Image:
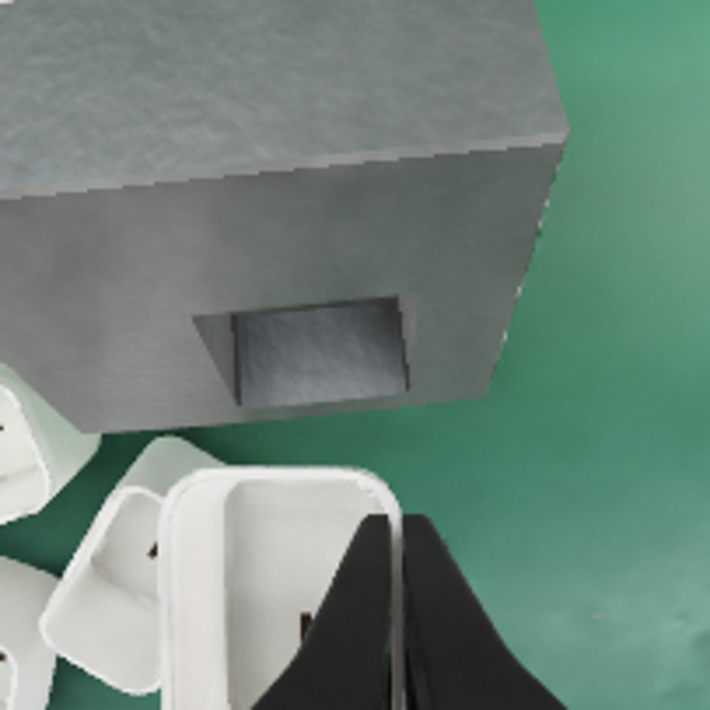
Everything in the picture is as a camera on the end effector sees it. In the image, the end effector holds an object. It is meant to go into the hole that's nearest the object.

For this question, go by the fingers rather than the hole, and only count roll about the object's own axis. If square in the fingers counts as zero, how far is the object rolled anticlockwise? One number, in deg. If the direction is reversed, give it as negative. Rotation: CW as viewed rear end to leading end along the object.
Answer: -0.4
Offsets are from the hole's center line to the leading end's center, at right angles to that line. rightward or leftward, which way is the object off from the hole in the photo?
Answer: leftward
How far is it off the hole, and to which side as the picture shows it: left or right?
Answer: 4.6 mm to the left
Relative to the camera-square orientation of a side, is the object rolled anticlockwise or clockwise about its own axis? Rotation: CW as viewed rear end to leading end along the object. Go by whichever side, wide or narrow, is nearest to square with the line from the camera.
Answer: Anticlockwise
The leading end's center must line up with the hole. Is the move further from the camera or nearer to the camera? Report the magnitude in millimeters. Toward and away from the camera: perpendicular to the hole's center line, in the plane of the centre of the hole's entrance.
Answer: 6.9 mm further
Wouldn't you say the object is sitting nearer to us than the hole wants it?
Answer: Yes
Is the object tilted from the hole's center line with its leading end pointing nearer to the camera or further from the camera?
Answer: Nearer
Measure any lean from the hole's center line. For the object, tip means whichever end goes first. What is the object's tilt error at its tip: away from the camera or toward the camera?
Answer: The tip is off by 13.5° toward the camera.
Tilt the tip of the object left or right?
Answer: Left
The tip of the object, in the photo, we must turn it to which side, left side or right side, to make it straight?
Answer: left
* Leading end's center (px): (293, 466)
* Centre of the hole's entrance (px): (315, 360)
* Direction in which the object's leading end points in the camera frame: [-0.02, -0.95, 0.30]
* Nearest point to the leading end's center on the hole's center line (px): (326, 474)
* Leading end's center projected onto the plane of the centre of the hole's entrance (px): (283, 347)
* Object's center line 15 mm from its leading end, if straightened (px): (303, 571)
